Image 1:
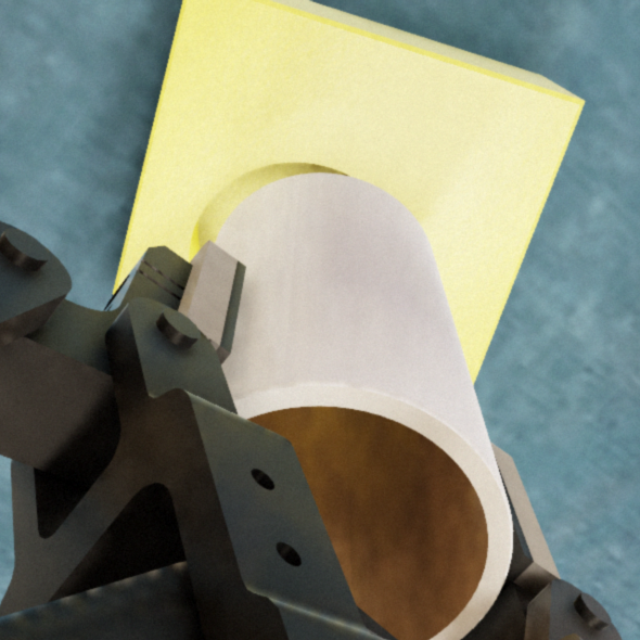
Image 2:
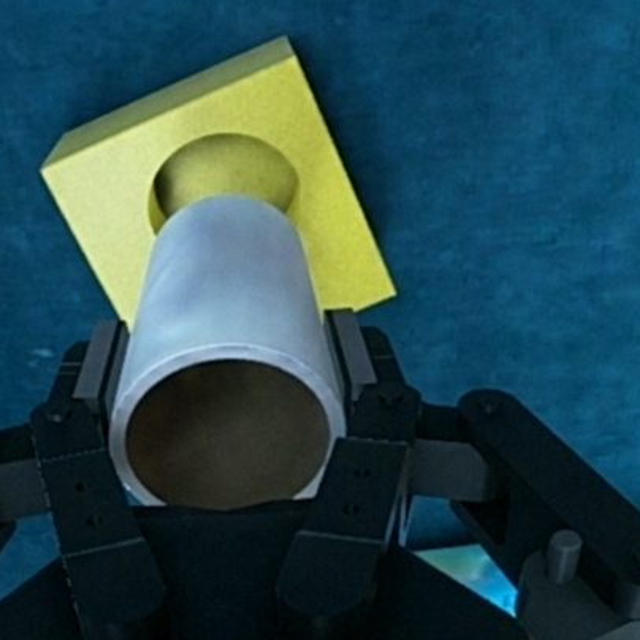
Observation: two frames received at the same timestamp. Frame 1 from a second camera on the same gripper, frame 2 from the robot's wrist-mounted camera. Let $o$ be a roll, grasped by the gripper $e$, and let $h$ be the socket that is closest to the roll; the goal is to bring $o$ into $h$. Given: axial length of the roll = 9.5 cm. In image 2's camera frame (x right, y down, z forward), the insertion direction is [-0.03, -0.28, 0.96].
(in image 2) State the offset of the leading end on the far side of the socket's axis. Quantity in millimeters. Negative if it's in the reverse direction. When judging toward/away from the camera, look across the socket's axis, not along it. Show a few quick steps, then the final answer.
Image 2: leading end at (226, 265), socket at (225, 205)
Image 1: leading end at (323, 278), socket at (298, 265)
Let g be the gap along the axis, d the offset away from image 2's camera, and s the offset to the right in image 2
s ≈ 0.5 mm
In image 2 it looks 18.4 mm out along the axis: 0.35 g + 0.94 d = 18.4
In image 1 it looks 2.7 mm out along the axis: 0.31 g - 0.71 d - 0.63 s = 2.7
Solving: g = 29.4 mm, d = 8.6 mm
So: 8.6
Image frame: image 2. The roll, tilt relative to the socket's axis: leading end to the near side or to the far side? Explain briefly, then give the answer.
Leading end at (226, 265)
50 mm back along its center line: (226, 341)
If it were straight, that would be at (227, 349)
The difference has a component of 7.6 px to the near side
At about 3.47 px/mm, that's 7.6 / 3.47 = 2.2 mm
Its tail end leans asin(2.2 / 50) = 3° that way, so its leading end points to the far side
So: Far side
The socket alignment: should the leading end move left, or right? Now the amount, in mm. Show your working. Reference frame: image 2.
Leading end at (226, 265), socket at (225, 205)
Gap along the axis ≈ 29.9 mm
Pushed straight in, it lands at (226, 229)
Its miss has a component of 1.5 px right
Scale that way ≈ 2.98 px/mm
Offset = 1.5 / 2.98 = 0.5 mm
So: Left, 0.5 mm
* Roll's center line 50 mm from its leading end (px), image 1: (324, 384)
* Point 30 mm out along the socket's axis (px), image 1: (298, 309)
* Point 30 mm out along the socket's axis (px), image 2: (225, 239)
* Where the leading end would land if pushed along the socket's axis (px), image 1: (320, 238)
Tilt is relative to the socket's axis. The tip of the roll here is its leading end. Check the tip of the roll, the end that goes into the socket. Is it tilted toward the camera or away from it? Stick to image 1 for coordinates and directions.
Toward the camera
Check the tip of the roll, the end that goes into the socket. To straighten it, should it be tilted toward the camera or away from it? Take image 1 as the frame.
Away from it
